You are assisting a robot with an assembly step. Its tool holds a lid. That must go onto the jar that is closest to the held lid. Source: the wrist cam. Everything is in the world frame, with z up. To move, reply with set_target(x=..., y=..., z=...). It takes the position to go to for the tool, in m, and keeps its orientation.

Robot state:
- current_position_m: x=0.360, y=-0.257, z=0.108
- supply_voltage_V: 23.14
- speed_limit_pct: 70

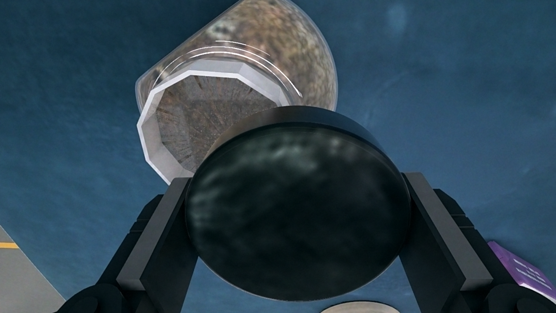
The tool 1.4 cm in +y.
set_target(x=0.360, y=-0.243, z=0.108)
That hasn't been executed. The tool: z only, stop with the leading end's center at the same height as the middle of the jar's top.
set_target(x=0.360, y=-0.257, z=0.094)
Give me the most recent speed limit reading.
70%
